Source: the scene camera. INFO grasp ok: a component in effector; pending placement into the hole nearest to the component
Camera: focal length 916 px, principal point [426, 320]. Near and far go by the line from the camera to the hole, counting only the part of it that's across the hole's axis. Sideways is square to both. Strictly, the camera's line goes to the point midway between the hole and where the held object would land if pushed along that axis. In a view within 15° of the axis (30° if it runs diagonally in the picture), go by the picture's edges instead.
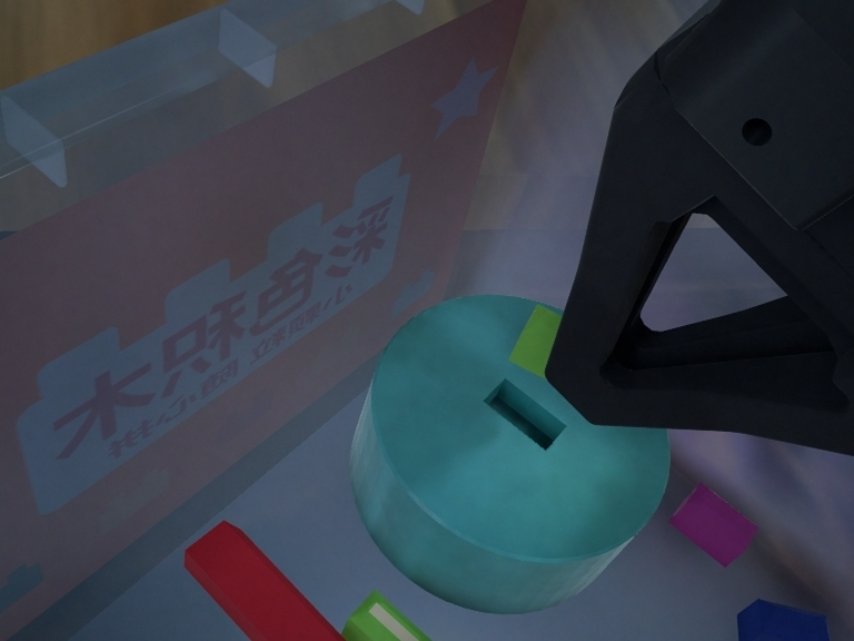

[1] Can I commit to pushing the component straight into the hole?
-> Not yet. Twist the component 15° clockwise, as seen from its back end. Then slide it straight in.
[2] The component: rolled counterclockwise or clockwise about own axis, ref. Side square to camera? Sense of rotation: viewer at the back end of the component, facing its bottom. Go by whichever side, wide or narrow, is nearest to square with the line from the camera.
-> counterclockwise
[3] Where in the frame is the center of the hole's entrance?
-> [525, 413]
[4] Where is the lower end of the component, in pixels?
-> [551, 365]
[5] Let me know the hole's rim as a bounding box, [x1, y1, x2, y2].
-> [482, 378, 567, 450]
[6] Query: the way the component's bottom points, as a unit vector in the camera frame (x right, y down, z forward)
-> [-0.25, 0.60, 0.76]
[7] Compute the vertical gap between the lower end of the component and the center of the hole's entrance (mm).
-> 17.8 mm
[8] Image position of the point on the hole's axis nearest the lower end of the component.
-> [552, 365]
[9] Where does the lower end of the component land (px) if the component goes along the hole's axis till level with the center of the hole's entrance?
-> [523, 412]
